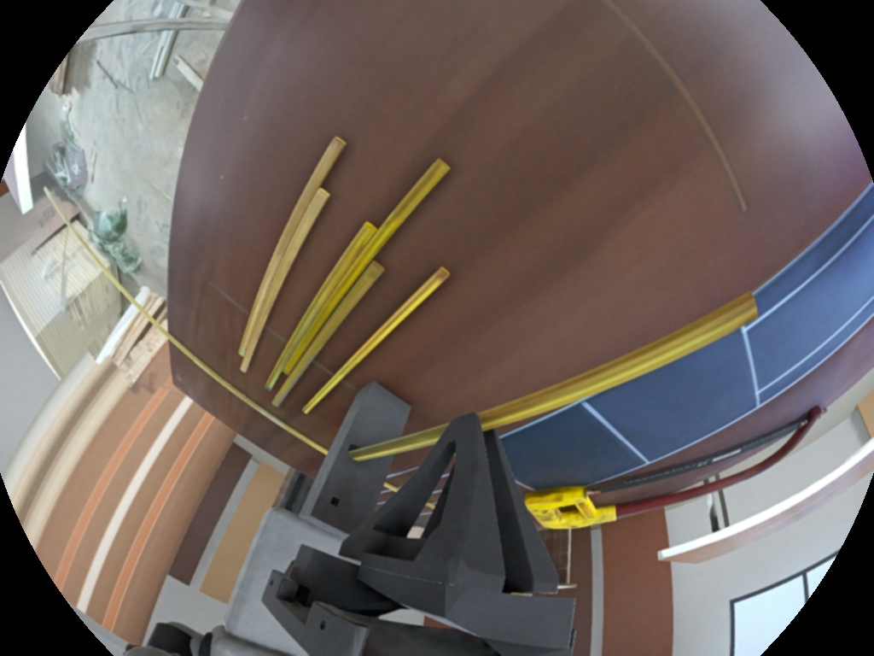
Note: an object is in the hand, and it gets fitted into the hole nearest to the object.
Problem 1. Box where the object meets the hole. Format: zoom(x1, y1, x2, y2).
zoom(310, 410, 410, 510)
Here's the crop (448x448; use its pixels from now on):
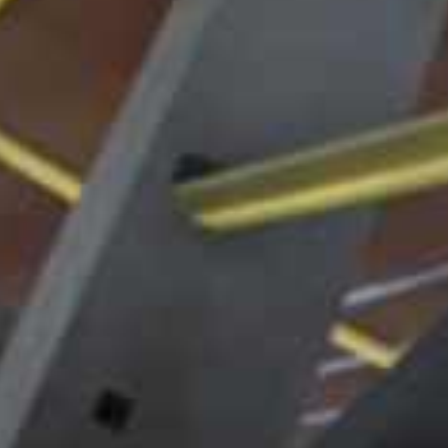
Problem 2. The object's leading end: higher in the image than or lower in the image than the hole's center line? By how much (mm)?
2.8 mm lower
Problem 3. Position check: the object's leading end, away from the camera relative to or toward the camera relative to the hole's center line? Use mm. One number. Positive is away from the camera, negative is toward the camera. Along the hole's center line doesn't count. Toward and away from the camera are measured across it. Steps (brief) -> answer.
Leading end at [199, 207], hole at [209, 183]
Gap along the axis ≈ 1.6 mm
Pushed straight in, it lands at [195, 209]
Its miss has a component of 24.6 px toward the camera
Scale that way ≈ 5.13 px/mm
Offset = 24.6 / 5.13 = 4.8 mm
Answer: -4.8
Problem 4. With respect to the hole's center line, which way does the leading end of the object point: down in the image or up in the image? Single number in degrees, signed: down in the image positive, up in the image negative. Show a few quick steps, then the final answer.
Leading end at [199, 207]
50 mm back along its center line: [363, 169]
If it were straight, that would be at [354, 132]
The difference has a component of 36.7 px down in the image
At about 7.23 px/mm, that's 36.7 / 7.23 = 5.1 mm
Its back end leans asin(5.1 / 50) = 6° that way, so its leading end points up in the image
Answer: -6
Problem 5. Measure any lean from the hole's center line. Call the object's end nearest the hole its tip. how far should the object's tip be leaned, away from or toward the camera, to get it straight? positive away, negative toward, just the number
-2°
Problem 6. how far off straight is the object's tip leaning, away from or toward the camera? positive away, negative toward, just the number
+2°
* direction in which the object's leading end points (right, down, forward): [-0.65, 0.42, 0.63]
